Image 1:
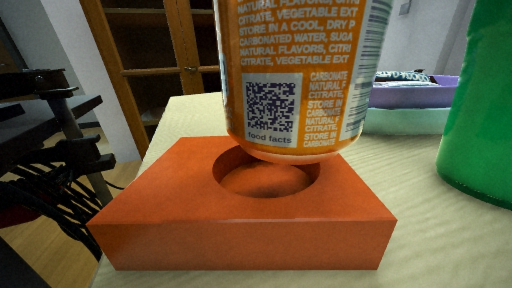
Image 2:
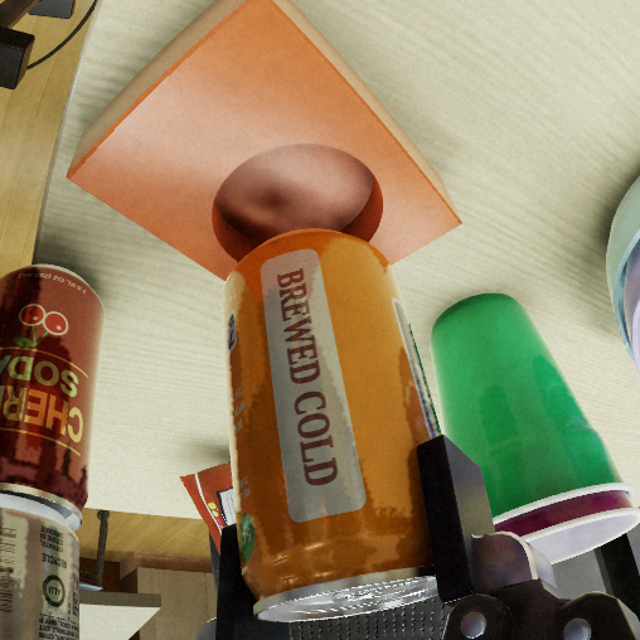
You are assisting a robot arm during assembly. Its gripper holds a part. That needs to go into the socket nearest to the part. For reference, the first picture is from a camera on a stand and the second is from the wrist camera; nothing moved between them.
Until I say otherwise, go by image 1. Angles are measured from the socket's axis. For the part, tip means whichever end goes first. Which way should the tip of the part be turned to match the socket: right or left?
Right
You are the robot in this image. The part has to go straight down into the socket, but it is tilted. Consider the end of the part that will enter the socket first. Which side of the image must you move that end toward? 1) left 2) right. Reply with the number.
2
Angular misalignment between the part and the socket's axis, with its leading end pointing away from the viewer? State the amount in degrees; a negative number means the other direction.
0
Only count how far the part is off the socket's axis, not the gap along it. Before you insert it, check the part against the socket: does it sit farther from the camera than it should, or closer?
Closer
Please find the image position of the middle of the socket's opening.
(265, 161)
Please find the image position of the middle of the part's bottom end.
(287, 139)
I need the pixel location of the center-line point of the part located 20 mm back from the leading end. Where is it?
(290, 97)
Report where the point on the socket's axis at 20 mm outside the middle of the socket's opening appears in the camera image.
(264, 128)
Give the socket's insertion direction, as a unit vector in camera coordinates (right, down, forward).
[0.05, 0.91, 0.42]
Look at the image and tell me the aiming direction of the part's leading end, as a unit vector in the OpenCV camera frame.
[0.02, 0.91, 0.42]
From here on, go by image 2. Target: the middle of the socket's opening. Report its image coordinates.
(298, 216)
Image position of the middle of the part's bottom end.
(305, 278)
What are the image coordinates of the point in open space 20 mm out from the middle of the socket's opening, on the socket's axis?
(304, 256)
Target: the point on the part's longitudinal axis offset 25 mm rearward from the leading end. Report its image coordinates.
(316, 337)
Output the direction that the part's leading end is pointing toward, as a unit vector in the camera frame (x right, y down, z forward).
[-0.16, -0.84, 0.53]
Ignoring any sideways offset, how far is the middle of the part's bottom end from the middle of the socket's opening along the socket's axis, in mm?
16 mm
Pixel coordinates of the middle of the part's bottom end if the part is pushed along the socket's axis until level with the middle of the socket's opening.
(300, 245)
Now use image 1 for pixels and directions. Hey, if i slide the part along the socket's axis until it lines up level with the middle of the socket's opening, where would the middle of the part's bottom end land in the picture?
(286, 168)
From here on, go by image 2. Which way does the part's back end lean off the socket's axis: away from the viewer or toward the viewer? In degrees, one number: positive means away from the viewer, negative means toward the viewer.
+1
